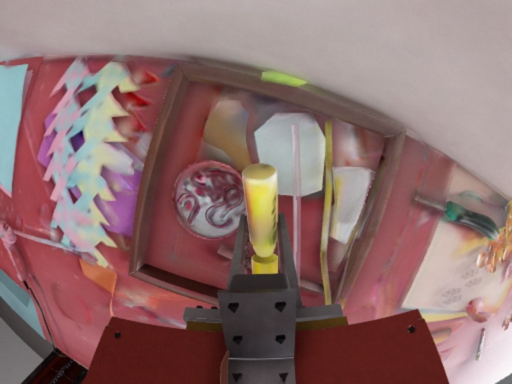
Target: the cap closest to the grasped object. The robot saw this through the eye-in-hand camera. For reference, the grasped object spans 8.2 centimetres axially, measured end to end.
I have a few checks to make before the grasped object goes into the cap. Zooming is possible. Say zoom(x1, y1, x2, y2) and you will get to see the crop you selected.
zoom(190, 160, 320, 290)
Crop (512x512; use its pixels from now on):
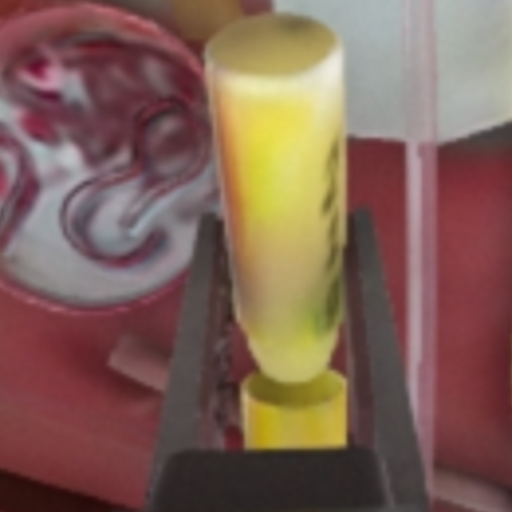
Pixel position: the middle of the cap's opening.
(294, 385)
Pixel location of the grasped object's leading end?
(293, 354)
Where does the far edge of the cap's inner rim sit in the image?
(293, 365)
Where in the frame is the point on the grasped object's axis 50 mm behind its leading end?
(282, 187)
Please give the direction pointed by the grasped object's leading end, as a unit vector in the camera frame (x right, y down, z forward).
[0.07, 0.81, 0.58]
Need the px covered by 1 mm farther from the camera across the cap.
1.9
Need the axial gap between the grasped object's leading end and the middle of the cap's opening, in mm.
7.3 mm
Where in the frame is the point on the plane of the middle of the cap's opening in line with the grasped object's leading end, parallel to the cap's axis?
(294, 382)
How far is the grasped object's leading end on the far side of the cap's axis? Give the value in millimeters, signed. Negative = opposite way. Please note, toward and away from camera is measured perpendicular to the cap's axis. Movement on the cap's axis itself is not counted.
1.7
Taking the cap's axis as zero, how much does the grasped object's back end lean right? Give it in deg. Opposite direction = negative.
-1
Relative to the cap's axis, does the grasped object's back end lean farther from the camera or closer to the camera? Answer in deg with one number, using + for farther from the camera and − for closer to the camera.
-26
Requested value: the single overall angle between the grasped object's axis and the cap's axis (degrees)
26 degrees
